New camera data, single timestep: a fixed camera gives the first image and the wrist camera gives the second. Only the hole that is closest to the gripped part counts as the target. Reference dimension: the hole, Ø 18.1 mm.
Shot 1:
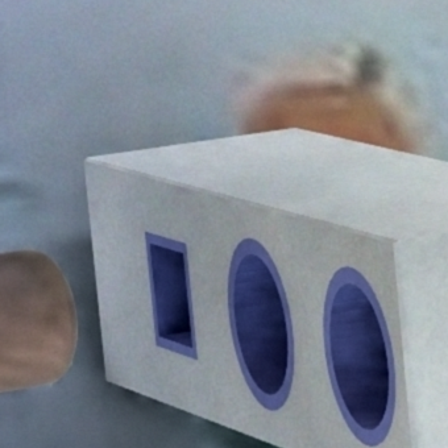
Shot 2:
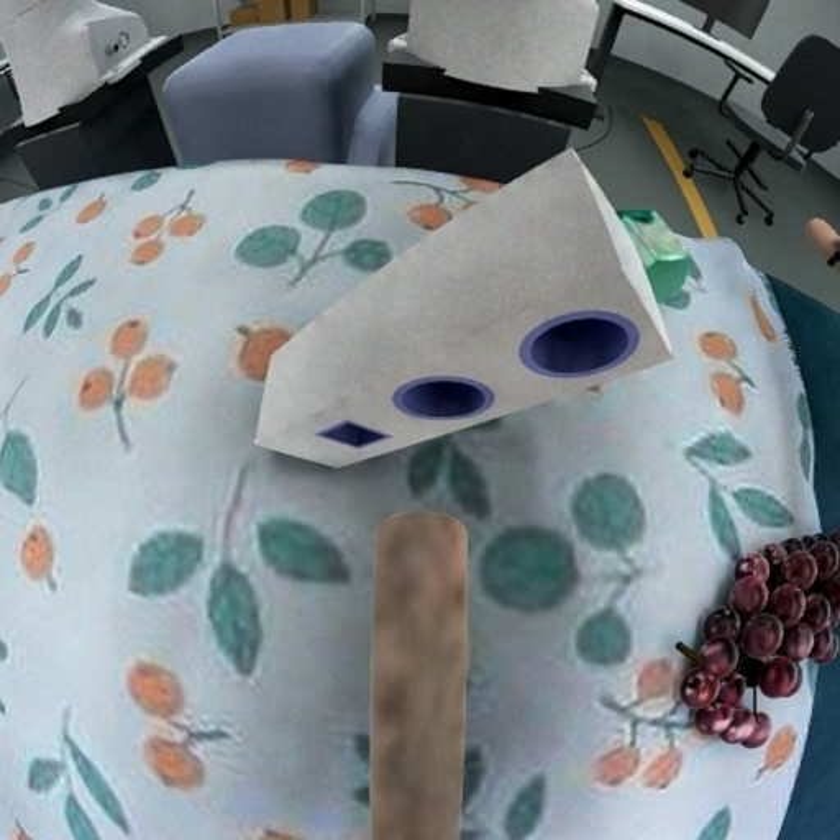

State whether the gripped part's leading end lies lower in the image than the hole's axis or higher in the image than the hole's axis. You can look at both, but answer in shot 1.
higher
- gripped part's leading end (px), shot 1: (69, 311)
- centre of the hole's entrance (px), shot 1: (260, 324)
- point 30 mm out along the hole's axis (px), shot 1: (37, 360)
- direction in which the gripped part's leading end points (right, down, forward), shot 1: [0.89, -0.14, 0.43]
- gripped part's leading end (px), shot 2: (421, 512)
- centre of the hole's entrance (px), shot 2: (443, 400)
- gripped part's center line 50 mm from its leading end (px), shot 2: (416, 765)
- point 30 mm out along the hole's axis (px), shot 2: (443, 540)
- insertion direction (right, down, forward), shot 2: [0.02, -0.92, 0.39]
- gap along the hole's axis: 2.49 cm
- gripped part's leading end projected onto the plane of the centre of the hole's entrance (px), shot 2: (423, 393)
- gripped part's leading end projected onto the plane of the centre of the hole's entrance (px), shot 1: (254, 282)
